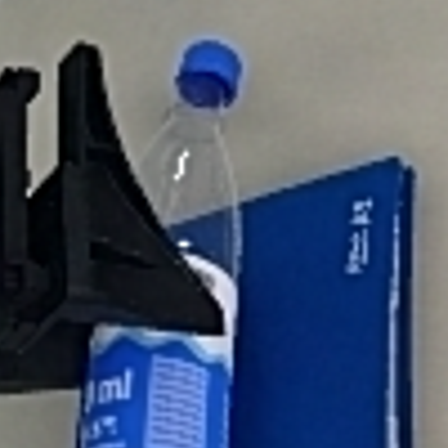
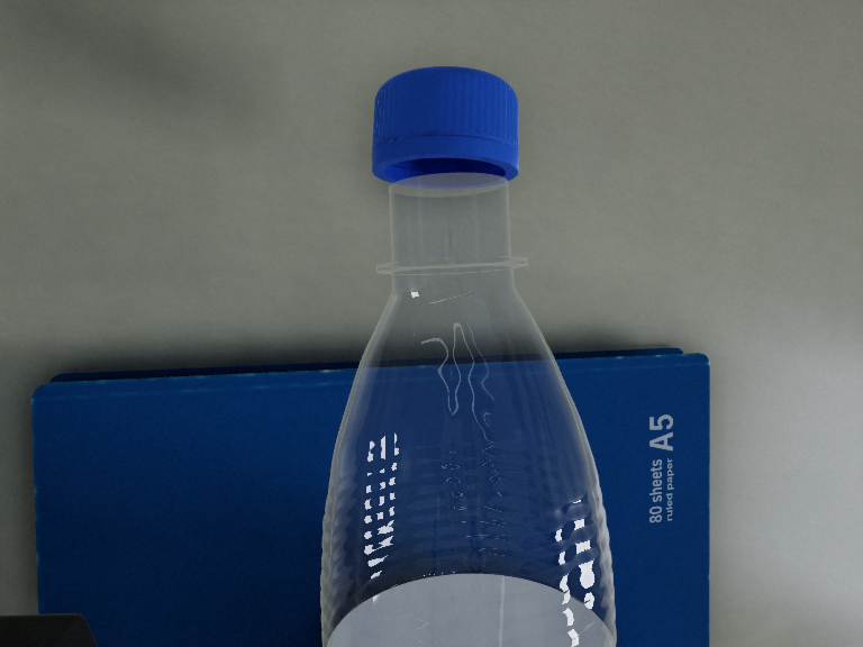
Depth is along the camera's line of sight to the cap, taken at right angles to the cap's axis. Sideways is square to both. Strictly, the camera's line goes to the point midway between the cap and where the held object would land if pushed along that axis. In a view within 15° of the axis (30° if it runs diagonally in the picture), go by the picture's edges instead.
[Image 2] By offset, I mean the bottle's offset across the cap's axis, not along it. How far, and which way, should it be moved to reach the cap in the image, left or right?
0.8 mm left

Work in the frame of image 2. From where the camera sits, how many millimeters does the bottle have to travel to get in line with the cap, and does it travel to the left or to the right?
0.8 mm, to the left

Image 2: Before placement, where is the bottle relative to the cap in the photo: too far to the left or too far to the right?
It's too far to the right.

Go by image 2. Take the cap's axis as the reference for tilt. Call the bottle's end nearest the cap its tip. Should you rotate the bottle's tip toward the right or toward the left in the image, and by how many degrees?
Toward the right, 4°

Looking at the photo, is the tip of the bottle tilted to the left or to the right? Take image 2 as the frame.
To the left.

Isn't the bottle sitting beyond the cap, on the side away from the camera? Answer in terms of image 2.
No
